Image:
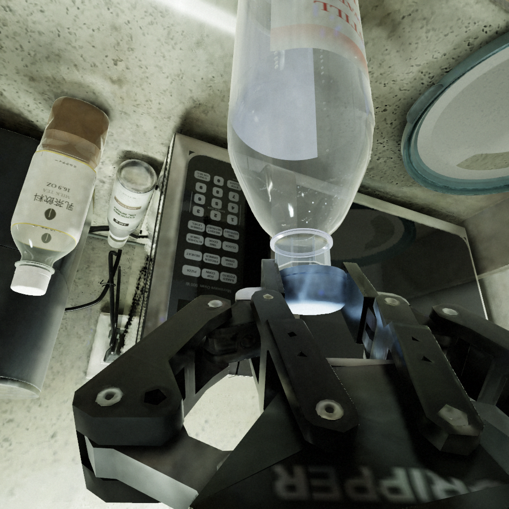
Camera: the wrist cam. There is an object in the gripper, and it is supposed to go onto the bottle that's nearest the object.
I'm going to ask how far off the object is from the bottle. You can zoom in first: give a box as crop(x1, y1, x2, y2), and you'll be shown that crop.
crop(250, 210, 370, 330)
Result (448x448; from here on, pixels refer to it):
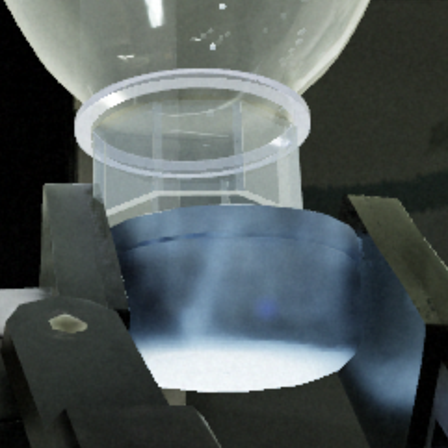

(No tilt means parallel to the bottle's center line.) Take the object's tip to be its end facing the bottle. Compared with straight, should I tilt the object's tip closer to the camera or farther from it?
Farther from the camera.

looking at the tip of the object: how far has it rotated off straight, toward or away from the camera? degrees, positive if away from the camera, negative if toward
-3°

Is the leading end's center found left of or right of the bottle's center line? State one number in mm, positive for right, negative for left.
+3.3

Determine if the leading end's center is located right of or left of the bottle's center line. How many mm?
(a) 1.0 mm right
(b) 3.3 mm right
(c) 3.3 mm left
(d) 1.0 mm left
b

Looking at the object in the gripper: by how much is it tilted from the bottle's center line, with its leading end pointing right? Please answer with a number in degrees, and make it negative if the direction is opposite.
0

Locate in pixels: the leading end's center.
[222, 243]

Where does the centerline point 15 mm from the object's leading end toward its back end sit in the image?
[227, 362]

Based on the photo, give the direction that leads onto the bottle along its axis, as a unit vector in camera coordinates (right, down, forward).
[0.03, -0.91, 0.41]

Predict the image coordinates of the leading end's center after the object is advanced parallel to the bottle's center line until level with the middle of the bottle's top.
[222, 231]
